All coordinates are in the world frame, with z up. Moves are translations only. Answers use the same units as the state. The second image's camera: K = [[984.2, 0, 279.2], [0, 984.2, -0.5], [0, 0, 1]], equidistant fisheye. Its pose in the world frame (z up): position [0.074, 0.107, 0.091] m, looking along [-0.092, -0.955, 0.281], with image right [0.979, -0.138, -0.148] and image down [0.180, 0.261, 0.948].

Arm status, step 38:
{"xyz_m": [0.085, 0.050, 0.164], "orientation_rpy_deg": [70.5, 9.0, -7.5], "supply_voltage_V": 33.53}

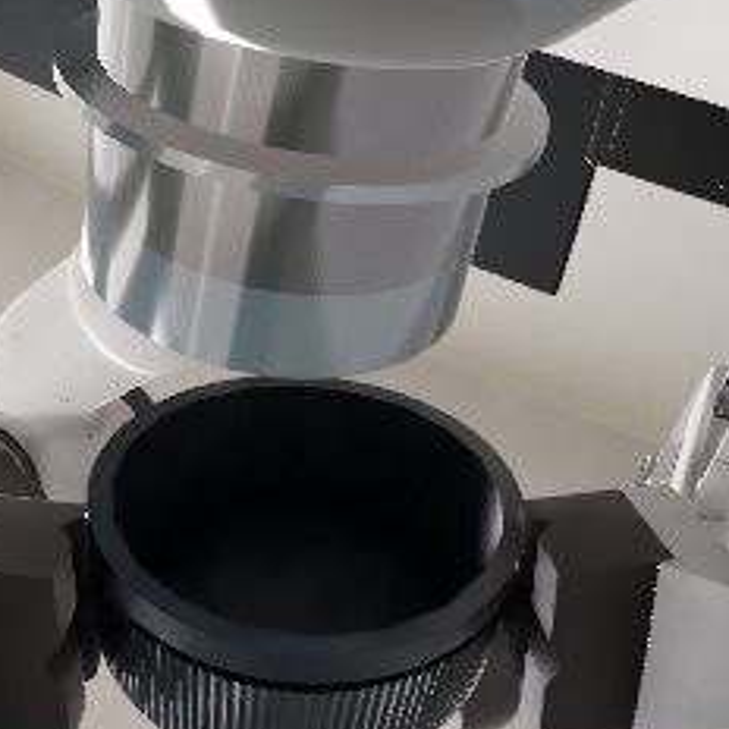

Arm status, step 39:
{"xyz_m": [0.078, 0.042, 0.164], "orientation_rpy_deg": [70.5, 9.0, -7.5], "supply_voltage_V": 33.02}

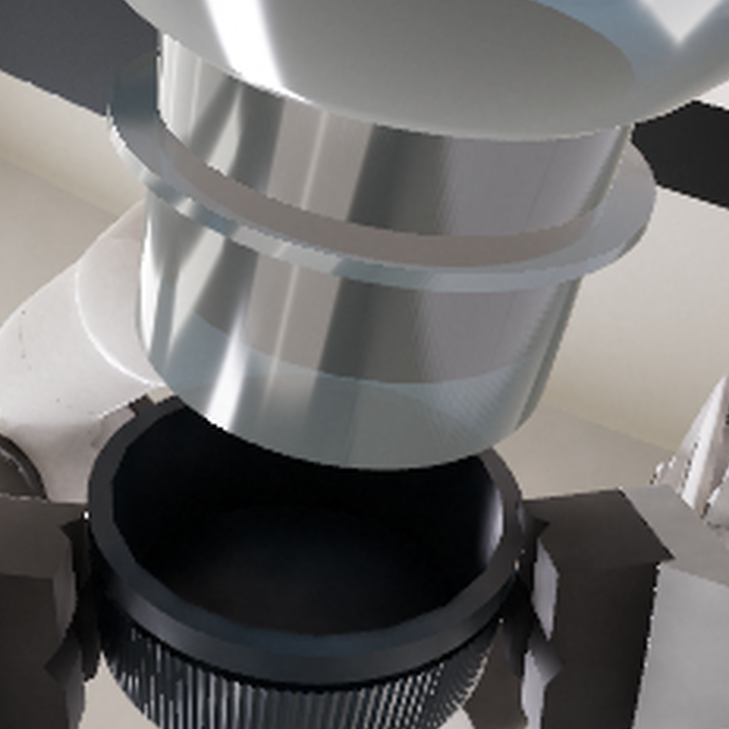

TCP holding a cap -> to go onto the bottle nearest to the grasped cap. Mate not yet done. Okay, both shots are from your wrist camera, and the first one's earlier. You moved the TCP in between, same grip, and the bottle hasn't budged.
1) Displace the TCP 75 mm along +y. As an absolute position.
[0.078, 0.117, 0.164]

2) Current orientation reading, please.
[70.5, 9.0, -7.5]

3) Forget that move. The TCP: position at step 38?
[0.085, 0.050, 0.164]

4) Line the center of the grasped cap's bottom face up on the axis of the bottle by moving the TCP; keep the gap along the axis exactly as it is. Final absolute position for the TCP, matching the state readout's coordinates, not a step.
[0.078, 0.043, 0.164]
